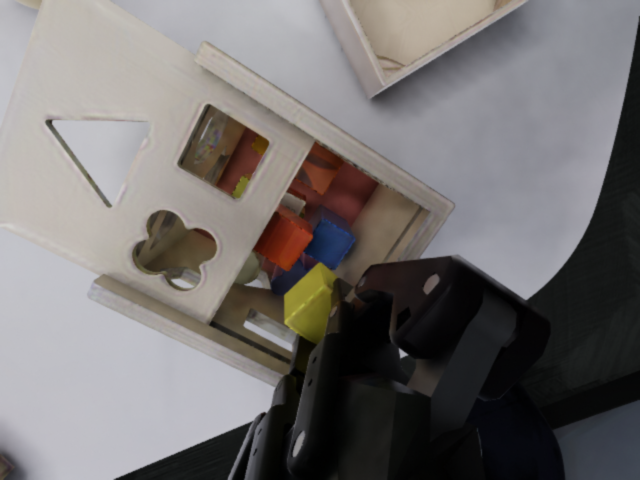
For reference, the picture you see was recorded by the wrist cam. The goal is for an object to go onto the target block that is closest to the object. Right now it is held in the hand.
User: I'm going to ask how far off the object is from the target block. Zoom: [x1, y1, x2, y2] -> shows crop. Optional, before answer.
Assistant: [220, 170, 410, 360]
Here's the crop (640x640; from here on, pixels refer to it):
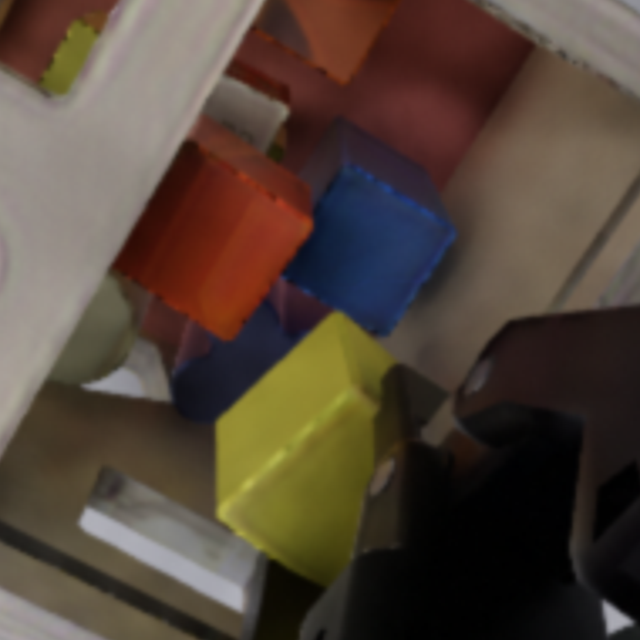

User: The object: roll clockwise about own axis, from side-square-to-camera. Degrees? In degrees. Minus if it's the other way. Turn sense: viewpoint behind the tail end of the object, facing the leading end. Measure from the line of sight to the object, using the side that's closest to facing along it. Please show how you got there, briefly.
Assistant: Across its leading end, its midline runs from (274, 473) to (398, 359)
Square to the camera, that would run from (250, 436) to (420, 398)
So it's rolled about 34° counterclockwise
Answer: -34

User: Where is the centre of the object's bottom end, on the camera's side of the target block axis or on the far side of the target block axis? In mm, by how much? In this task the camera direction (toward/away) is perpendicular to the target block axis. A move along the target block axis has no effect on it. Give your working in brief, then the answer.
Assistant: Leading end at (335, 417), target block at (366, 253)
Gap along the axis ≈ 49.7 mm
Pushed straight on, it lands at (328, 317)
Its miss has a component of 59.1 px away from the camera
Scale that way ≈ 4.39 px/mm
Offset = 59.1 / 4.39 = 13.5 mm
Answer: Far side, 13.5 mm

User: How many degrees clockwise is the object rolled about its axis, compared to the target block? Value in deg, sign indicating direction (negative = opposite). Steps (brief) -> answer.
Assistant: Across its leading end, its midline runs from (274, 473) to (398, 359)
Matched to the target block, that would run from (289, 483) to (383, 348)
So it's rolled about 13° clockwise
Answer: 13

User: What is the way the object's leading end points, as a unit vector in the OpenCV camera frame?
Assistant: [-0.11, -0.34, 0.93]

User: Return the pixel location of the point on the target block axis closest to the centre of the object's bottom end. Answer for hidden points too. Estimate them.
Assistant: (382, 339)
